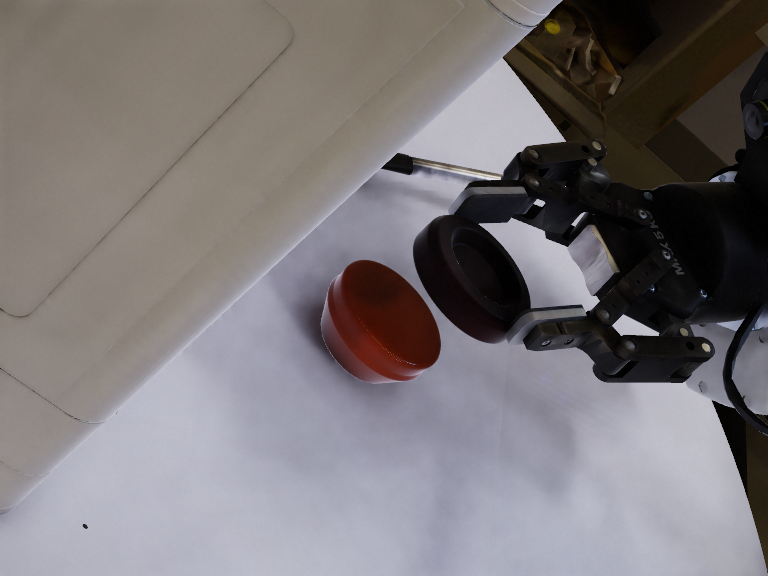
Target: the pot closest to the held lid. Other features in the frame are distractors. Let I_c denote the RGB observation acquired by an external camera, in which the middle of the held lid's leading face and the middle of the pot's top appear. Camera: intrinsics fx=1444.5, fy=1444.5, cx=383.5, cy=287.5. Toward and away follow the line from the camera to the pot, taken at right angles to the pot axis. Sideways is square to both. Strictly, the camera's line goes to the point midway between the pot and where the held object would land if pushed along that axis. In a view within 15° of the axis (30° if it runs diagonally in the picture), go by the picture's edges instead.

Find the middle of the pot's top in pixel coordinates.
[394, 311]
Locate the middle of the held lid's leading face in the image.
[461, 287]
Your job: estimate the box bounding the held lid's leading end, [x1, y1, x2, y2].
[411, 230, 510, 344]
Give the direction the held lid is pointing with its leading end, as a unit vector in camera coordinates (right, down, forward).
[-0.67, 0.55, 0.50]
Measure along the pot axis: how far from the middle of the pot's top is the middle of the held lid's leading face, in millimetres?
41.3 mm
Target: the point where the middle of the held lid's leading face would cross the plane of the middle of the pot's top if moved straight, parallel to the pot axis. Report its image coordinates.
[404, 334]
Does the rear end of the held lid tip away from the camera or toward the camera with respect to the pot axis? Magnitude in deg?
Away, 0.5°
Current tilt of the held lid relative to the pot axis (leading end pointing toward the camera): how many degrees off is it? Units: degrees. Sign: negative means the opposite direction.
+0.5
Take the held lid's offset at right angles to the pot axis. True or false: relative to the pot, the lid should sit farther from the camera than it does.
True
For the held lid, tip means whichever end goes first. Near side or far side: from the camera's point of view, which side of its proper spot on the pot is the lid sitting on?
Near side
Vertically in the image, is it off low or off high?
Low
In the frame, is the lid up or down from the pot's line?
It's down from the line in the frame.
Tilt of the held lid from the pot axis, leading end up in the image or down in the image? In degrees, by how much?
Up, 0.9°
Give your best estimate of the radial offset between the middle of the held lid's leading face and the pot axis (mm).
13.4 mm
